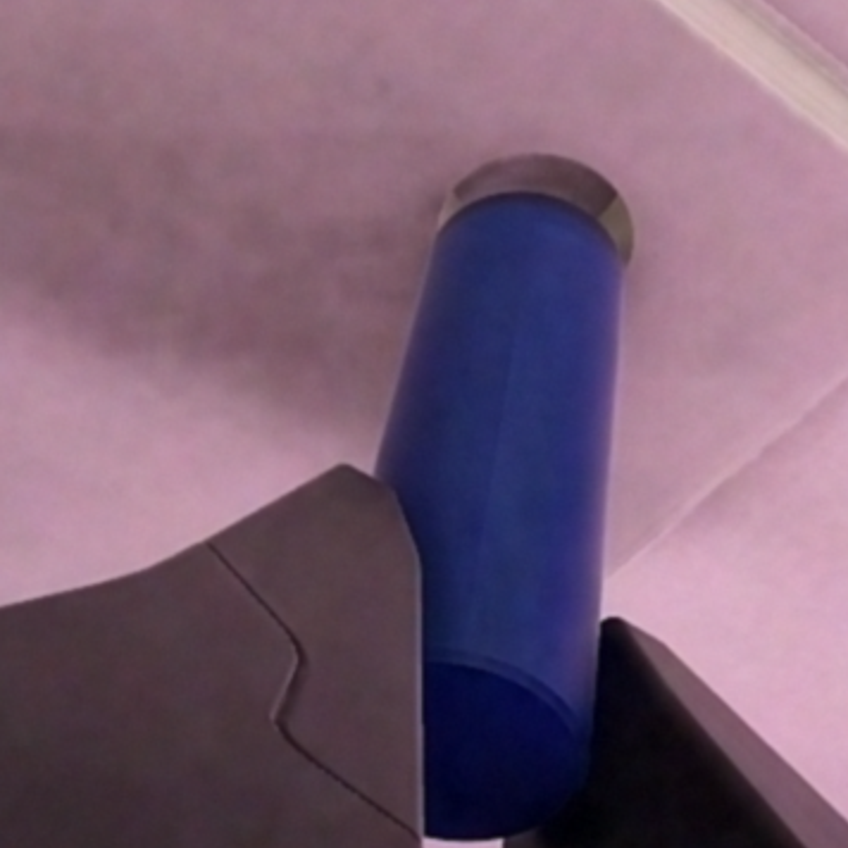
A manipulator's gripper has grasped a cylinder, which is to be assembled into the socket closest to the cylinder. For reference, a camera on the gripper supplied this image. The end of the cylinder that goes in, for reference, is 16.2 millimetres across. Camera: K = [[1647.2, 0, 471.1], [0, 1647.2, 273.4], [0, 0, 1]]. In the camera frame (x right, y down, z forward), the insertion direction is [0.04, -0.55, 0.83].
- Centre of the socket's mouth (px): (534, 240)
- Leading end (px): (526, 273)
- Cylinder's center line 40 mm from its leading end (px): (469, 632)
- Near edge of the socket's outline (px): (536, 154)
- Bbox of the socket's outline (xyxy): [437, 155, 632, 320]
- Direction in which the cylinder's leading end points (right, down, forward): [0.12, -0.55, 0.82]
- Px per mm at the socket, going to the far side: 9.8

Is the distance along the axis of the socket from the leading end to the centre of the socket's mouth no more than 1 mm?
No
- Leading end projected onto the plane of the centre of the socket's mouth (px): (527, 221)
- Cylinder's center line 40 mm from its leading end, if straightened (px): (515, 631)

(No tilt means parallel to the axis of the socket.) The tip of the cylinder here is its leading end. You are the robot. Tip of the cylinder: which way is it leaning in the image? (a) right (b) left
a

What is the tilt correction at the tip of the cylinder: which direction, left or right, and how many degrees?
Left, 4°

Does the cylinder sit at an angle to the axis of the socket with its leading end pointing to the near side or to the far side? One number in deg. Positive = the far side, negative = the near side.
0

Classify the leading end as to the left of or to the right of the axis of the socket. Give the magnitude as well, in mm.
Left, 1 mm

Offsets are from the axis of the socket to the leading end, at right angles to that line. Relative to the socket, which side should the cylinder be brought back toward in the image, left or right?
Right

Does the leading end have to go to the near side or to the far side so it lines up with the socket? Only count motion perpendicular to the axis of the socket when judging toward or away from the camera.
Far side
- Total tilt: 4°
